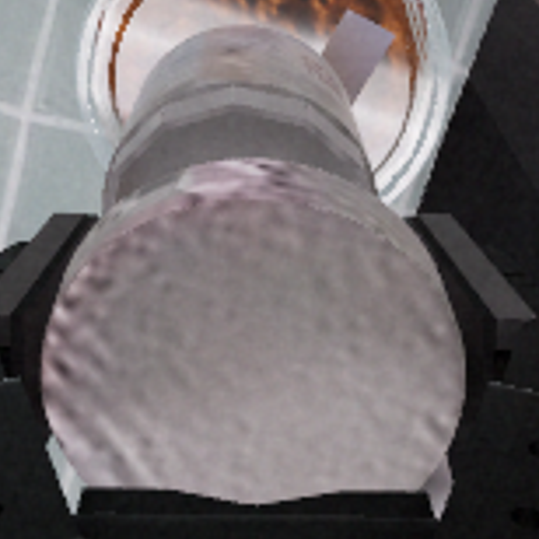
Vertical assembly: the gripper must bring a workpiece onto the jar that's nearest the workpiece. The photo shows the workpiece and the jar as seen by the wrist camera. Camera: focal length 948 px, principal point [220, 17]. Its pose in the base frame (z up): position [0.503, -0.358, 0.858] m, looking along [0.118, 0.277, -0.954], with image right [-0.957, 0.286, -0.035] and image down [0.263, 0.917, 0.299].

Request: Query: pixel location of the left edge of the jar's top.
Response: [97, 231]
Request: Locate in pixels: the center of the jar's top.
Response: [238, 235]
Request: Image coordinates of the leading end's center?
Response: [251, 337]
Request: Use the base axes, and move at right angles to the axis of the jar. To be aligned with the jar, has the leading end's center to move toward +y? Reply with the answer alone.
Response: Yes
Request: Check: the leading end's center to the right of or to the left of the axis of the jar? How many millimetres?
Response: 2 mm right
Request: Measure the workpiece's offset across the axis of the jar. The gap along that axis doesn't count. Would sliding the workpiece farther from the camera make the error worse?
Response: No
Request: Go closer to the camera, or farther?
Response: Farther.
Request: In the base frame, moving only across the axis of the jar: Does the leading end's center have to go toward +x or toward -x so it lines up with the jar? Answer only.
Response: +x
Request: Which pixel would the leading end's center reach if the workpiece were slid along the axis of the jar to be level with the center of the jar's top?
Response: [252, 220]
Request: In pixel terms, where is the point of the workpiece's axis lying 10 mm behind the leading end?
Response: [251, 385]
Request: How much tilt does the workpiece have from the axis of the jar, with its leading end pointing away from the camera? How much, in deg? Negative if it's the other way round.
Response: 1
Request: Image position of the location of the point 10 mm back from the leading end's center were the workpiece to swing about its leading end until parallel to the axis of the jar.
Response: [250, 386]
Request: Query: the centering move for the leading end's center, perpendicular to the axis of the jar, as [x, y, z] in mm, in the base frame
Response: [3.0, 2.1, 0.0]
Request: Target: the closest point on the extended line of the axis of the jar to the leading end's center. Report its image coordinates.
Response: [235, 354]
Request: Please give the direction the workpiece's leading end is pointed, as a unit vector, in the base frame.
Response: [0.01, 0.01, -1.00]
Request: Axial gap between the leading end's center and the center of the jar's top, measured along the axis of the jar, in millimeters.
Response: 32 mm
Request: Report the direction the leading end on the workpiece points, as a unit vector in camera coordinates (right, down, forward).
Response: [0.03, -0.29, 0.96]
